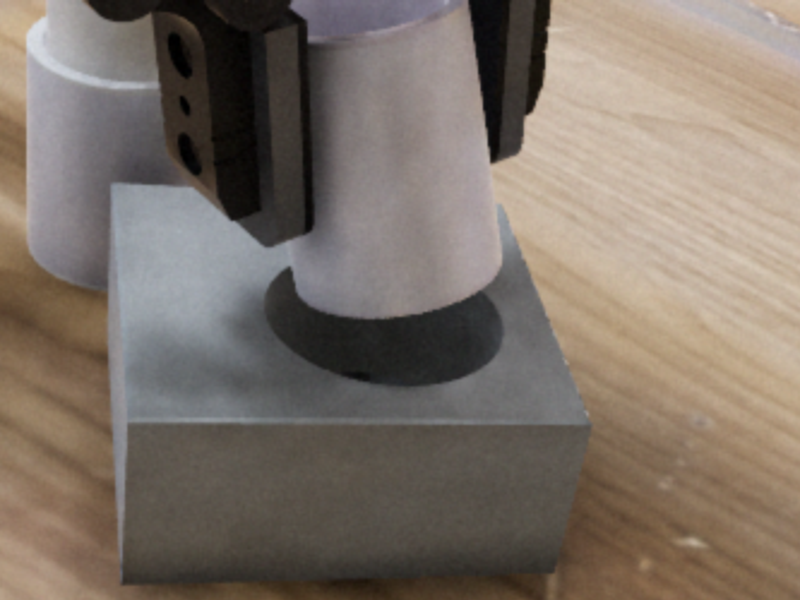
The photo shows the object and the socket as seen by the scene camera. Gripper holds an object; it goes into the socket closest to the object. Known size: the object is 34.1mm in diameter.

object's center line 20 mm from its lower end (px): (380, 157)
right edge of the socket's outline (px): (503, 334)
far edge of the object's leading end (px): (409, 232)
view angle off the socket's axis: 56.7 degrees
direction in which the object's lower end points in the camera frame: [0.09, 0.85, 0.52]
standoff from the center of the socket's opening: 7.2 mm
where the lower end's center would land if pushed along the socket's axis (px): (394, 309)
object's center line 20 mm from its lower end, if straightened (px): (416, 165)

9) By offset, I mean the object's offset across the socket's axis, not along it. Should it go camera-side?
Yes.

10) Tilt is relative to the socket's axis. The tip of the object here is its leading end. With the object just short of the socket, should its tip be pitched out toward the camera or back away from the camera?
Back away from the camera

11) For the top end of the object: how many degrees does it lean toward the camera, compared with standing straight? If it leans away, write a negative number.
-7.0°
